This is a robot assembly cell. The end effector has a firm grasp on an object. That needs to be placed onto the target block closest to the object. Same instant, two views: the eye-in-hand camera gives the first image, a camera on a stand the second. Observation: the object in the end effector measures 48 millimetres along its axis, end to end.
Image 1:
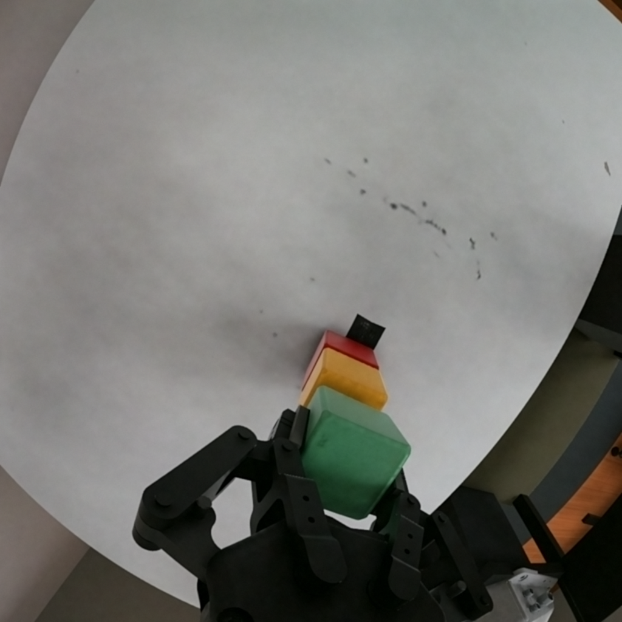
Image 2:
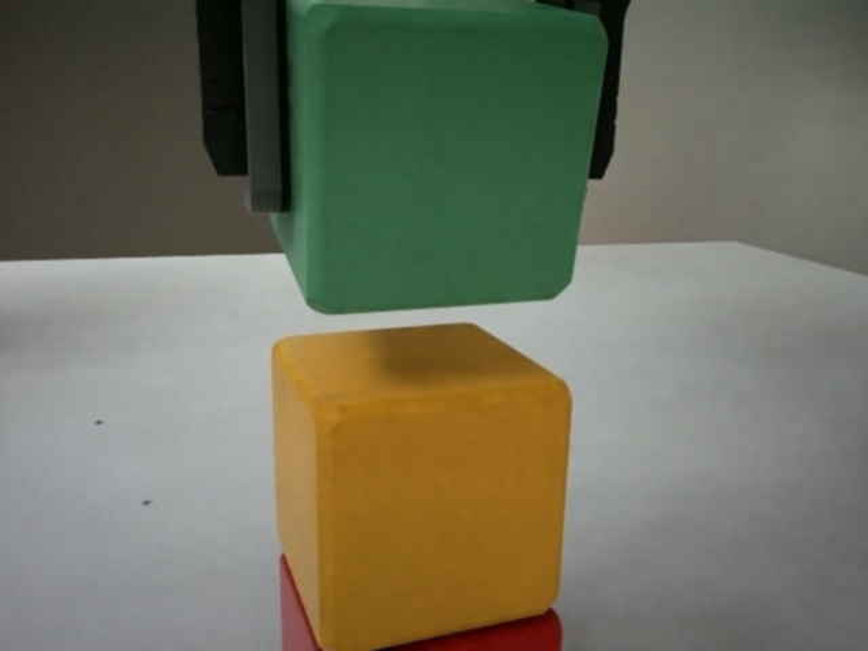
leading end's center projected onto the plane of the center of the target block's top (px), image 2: (407, 351)
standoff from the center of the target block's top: 18.3 mm
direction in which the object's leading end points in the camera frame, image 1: [-0.01, -0.03, 1.00]
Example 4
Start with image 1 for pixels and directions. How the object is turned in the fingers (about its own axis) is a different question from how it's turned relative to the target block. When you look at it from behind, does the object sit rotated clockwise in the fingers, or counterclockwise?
counterclockwise
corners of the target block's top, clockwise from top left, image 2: (270, 334), (474, 319), (576, 382), (319, 410)
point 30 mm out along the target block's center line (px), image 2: (413, 203)
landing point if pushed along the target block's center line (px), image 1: (337, 417)
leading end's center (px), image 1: (336, 433)
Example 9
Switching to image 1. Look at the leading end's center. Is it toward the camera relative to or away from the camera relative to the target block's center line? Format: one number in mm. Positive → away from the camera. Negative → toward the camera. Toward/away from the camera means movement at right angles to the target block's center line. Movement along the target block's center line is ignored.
3.0
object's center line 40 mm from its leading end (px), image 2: (421, 47)
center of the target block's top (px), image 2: (411, 356)
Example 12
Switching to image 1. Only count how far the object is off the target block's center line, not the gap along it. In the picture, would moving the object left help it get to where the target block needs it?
No
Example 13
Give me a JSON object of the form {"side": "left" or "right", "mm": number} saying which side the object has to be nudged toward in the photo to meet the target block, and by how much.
{"side": "right", "mm": 2.0}
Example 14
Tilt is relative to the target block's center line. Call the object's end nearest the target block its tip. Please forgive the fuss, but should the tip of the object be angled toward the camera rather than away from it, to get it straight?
Yes
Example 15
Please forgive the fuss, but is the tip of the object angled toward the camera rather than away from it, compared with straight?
No
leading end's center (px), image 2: (408, 261)
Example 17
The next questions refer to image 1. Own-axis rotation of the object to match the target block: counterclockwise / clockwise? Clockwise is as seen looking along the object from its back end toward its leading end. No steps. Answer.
counterclockwise
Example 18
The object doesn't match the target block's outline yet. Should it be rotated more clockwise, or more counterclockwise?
It should be rotated more counterclockwise.
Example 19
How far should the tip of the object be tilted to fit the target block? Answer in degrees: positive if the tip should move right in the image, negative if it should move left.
+6°
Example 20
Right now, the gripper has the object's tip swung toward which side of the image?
Left
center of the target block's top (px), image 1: (340, 414)
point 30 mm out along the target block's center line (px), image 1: (340, 440)
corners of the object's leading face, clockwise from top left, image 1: (320, 382), (389, 414), (351, 476), (283, 448)
